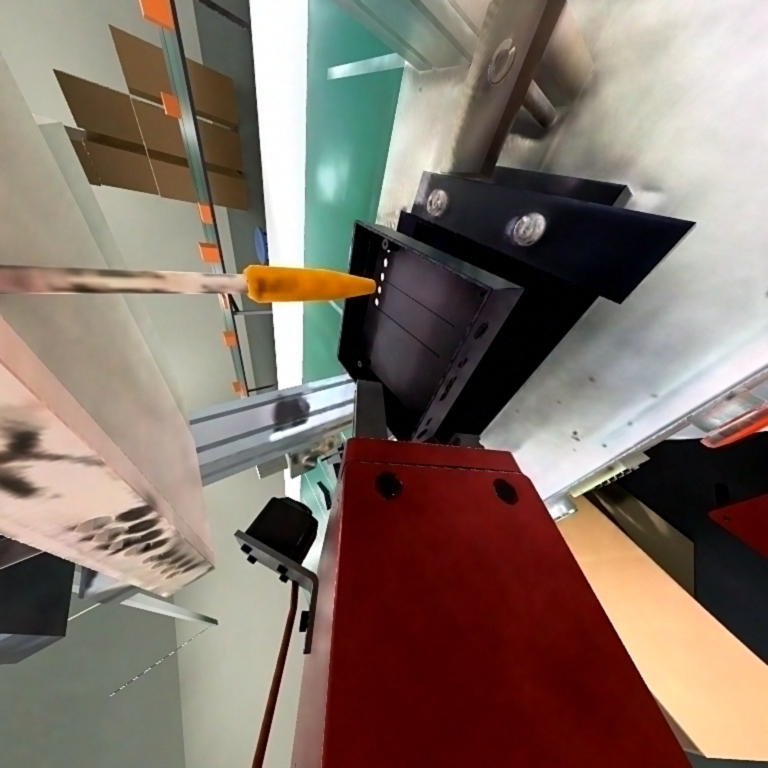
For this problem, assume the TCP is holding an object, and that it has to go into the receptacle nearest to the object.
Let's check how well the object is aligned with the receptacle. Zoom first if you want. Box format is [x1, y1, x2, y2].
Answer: [260, 200, 610, 550]
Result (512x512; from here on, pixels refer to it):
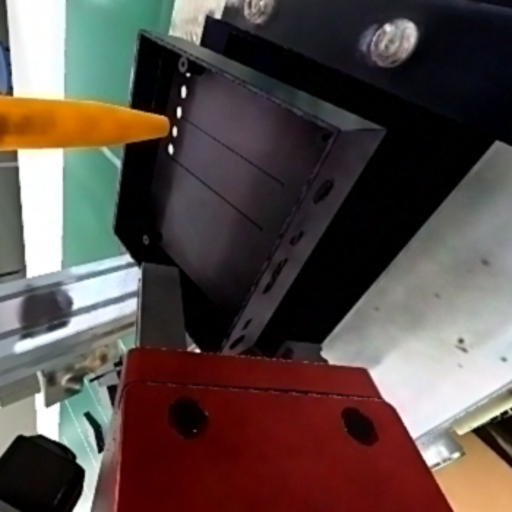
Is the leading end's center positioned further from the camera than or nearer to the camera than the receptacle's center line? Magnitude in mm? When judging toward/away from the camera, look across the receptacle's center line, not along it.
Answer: 7 mm further
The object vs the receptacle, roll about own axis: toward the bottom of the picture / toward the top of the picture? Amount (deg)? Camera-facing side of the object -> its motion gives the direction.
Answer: 0°
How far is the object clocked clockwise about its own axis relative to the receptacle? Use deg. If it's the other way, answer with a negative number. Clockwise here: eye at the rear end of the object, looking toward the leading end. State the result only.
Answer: 0
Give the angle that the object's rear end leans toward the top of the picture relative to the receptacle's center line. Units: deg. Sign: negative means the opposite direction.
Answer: -1
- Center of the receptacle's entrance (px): (262, 187)
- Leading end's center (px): (217, 196)
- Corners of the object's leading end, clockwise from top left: (179, 36), (388, 129), (253, 344), (141, 225)
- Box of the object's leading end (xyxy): [141, 36, 388, 344]
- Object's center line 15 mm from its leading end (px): (194, 200)
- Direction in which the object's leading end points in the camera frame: [0.78, -0.24, 0.58]
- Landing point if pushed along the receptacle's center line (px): (252, 191)
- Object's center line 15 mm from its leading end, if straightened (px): (194, 199)
